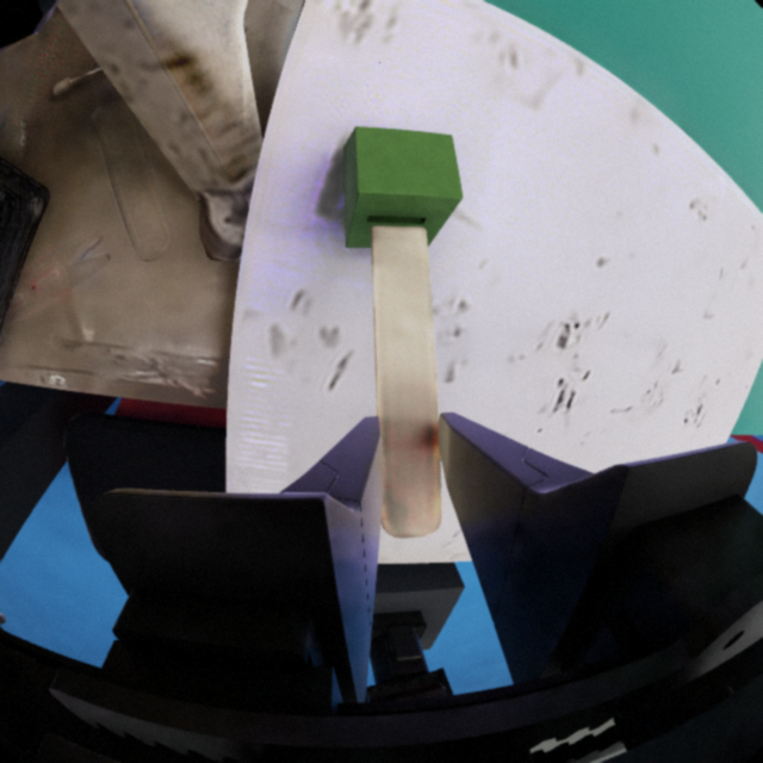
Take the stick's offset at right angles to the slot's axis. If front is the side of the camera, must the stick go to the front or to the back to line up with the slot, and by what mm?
To the back, 5.2 mm.
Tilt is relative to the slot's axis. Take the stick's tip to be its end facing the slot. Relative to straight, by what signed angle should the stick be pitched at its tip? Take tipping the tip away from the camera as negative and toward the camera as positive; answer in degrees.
+3°
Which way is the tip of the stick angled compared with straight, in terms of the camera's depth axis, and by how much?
Away from the camera, 3°
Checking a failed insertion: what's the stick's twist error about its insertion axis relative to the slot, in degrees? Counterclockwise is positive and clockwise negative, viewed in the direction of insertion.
5°
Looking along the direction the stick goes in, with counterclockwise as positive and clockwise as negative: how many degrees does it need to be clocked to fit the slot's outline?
-5°
